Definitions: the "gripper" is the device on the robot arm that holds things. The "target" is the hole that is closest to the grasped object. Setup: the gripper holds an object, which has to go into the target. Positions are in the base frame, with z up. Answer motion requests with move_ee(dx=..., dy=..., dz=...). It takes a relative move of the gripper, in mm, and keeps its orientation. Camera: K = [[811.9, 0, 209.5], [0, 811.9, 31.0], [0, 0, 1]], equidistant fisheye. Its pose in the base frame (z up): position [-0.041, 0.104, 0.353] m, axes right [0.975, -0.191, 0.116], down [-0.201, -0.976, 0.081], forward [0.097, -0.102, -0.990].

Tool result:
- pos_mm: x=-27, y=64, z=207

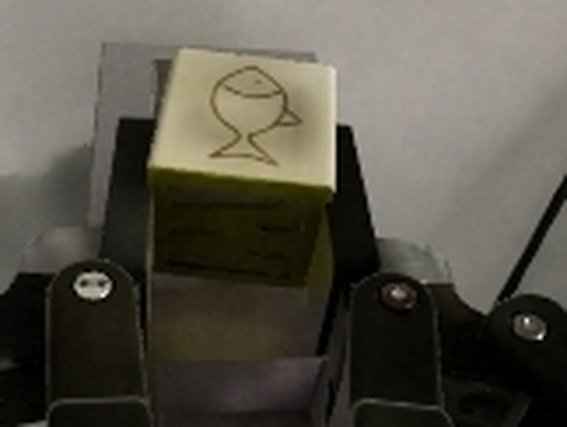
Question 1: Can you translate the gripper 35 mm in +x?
move_ee(dx=35, dy=0, dz=0)
